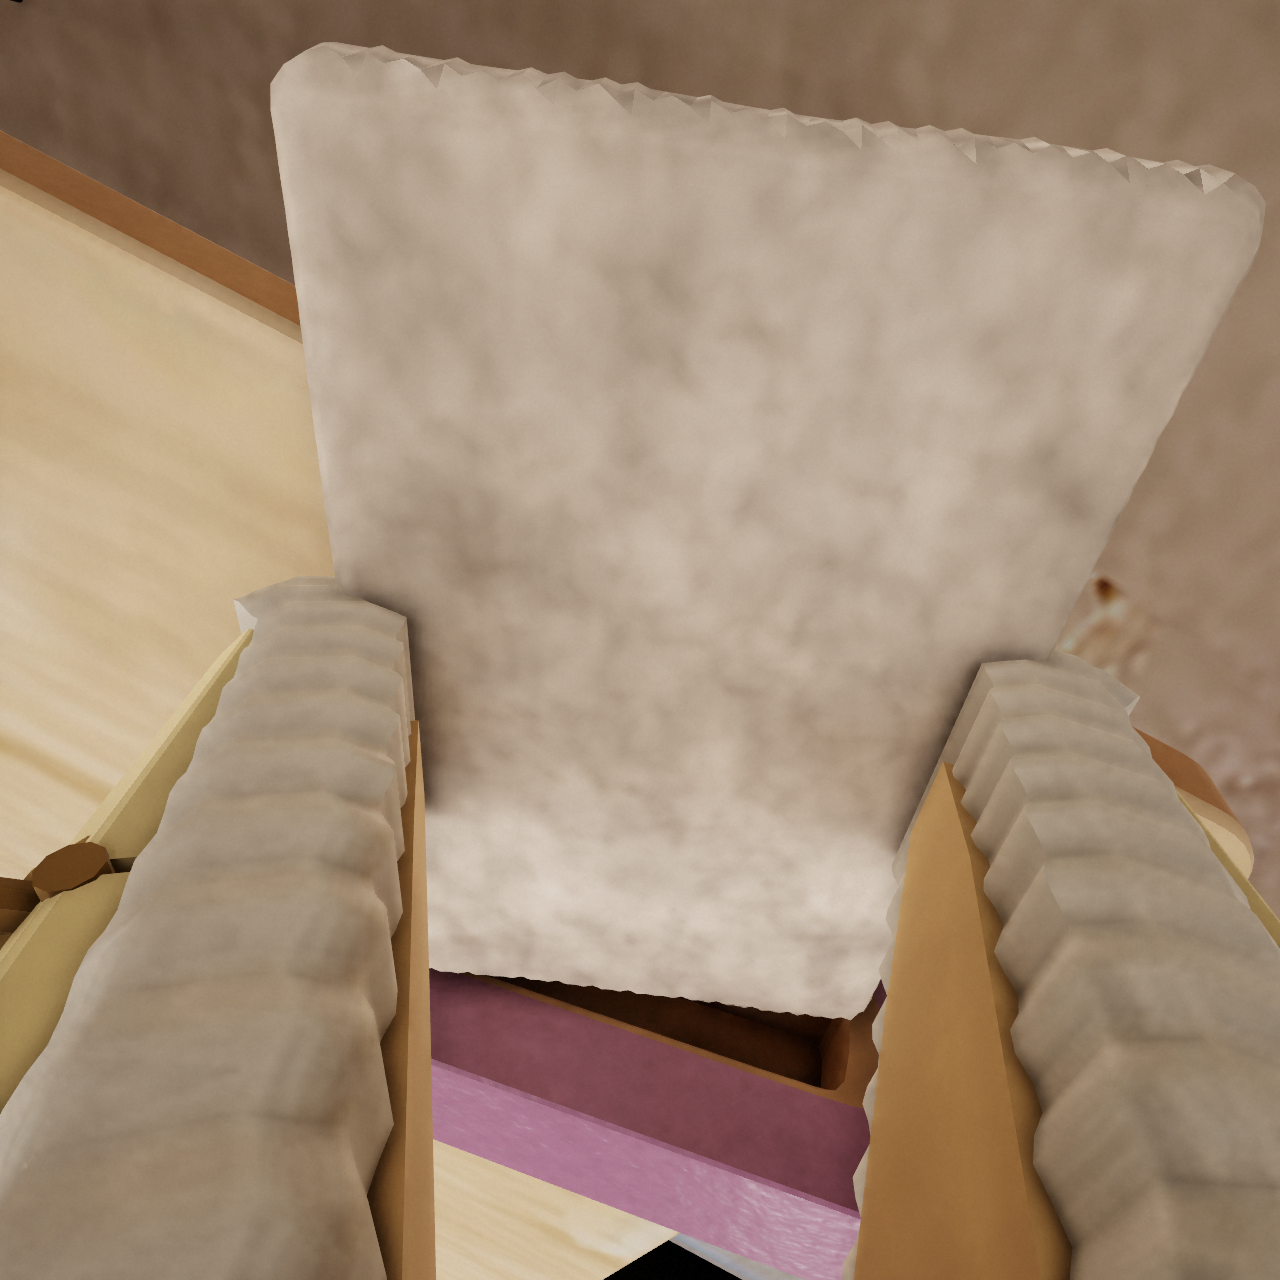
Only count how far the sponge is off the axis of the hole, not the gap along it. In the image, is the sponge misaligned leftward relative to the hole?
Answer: No

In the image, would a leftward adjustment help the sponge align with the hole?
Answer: Yes

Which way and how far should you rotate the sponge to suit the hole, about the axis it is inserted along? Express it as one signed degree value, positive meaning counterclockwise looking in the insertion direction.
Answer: -12°

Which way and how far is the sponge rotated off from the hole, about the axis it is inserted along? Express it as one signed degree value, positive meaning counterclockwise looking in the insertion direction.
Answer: +12°
